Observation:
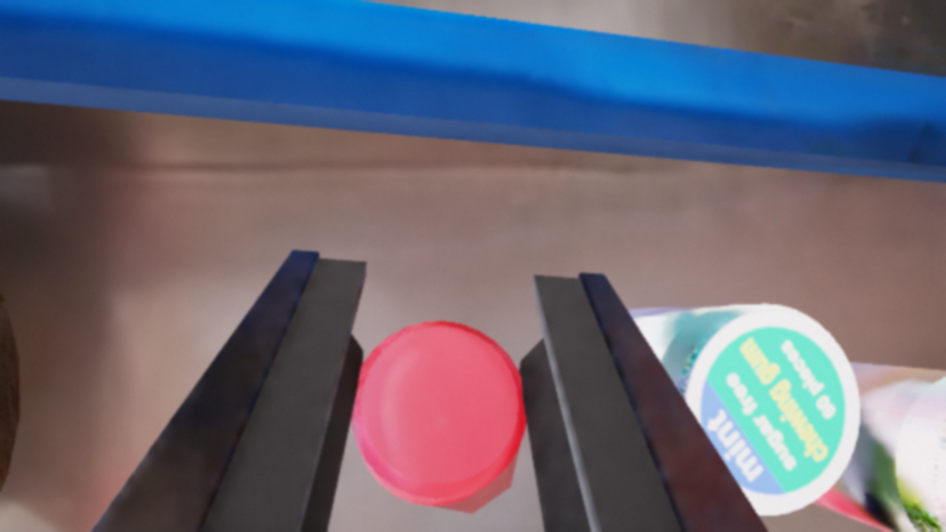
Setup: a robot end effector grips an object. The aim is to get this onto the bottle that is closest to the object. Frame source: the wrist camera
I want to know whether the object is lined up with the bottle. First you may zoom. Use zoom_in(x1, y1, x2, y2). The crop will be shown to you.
zoom_in(260, 192, 600, 532)
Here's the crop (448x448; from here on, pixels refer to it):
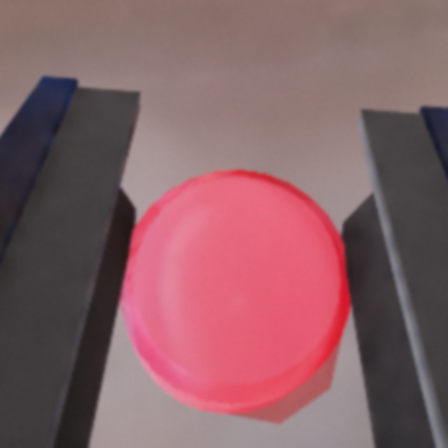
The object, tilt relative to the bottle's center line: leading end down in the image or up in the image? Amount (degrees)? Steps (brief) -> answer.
Leading end at (230, 304)
20 mm back along its center line: (238, 274)
If it were straight, that would be at (258, 331)
The difference has a component of 56.1 px up in the image
At about 8.5 px/mm, that's 56.1 / 8.5 = 6.6 mm
Its back end leans asin(6.6 / 20) = 19° that way, so its leading end points down in the image
So: down, 19°
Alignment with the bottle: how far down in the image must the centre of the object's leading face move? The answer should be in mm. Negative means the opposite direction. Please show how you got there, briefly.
Leading end at (230, 304), bottle at (268, 343)
Gap along the axis ≈ 6.0 mm
Pushed straight on, it lands at (223, 298)
Its miss has a component of 47.0 px up in the image
Scale that way ≈ 6.85 px/mm
Offset = 47.0 / 6.85 = 6.9 mm
So: 6.9
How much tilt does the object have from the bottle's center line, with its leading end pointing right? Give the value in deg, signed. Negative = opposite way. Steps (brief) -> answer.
Leading end at (230, 304)
20 mm back along its center line: (238, 274)
If it were straight, that would be at (258, 331)
The difference has a component of 18.3 px left
At about 8.23 px/mm, that's 18.3 / 8.23 = 2.2 mm
Its back end leans asin(2.2 / 20) = 6° that way, so its leading end points right
So: 6
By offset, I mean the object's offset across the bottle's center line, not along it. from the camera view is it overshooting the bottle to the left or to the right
to the left
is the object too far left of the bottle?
yes
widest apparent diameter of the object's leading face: 208 px
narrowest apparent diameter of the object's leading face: 204 px
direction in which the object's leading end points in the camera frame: [-0.10, 0.40, 0.91]
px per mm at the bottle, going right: 6.6
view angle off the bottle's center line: 17°
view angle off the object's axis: 11°
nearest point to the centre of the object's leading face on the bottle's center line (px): (277, 352)
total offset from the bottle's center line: 9.6 mm
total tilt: 20°
